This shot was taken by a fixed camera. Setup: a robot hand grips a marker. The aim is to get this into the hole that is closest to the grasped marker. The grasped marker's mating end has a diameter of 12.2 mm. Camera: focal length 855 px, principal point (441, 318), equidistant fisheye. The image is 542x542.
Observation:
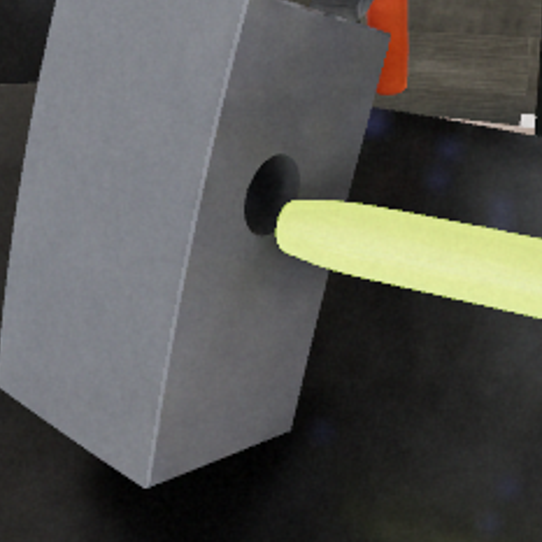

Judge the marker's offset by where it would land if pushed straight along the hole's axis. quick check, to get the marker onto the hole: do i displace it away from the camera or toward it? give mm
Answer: toward the camera, 4 mm
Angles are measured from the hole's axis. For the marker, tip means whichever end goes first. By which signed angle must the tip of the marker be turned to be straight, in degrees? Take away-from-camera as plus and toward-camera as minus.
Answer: +9°
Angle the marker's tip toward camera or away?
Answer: away
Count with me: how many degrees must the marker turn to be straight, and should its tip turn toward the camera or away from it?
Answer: 9 degrees, away from the camera.
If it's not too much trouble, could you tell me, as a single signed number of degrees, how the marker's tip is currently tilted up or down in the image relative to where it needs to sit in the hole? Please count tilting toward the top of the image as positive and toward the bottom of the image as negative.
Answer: -9°
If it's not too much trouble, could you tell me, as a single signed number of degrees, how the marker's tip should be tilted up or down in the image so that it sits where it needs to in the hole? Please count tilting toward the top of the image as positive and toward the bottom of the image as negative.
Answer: +9°
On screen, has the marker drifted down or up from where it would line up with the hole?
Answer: Down
